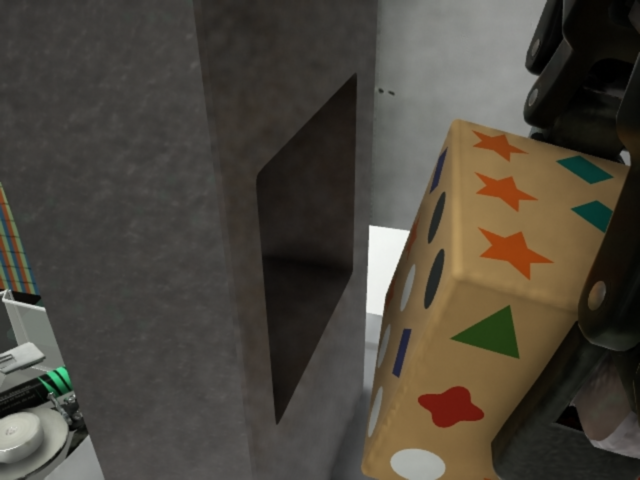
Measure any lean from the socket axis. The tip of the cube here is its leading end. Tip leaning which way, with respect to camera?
Toward the camera.
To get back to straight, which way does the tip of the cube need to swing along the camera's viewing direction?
Away from the camera
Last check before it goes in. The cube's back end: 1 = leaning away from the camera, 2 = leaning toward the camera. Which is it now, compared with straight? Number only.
1
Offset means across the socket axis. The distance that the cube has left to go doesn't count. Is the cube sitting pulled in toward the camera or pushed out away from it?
Pushed out away from the camera, 3.6 mm.
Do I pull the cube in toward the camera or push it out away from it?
Pull it in toward the camera, 3.6 mm.
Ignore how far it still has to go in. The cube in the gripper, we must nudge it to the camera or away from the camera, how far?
To the camera, 3.6 mm.
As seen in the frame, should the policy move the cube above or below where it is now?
Above
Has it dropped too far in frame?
Yes
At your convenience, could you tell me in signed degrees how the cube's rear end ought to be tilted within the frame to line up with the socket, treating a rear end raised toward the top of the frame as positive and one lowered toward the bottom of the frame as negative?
+6°
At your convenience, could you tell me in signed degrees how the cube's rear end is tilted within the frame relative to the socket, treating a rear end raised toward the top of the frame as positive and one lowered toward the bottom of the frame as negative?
-6°
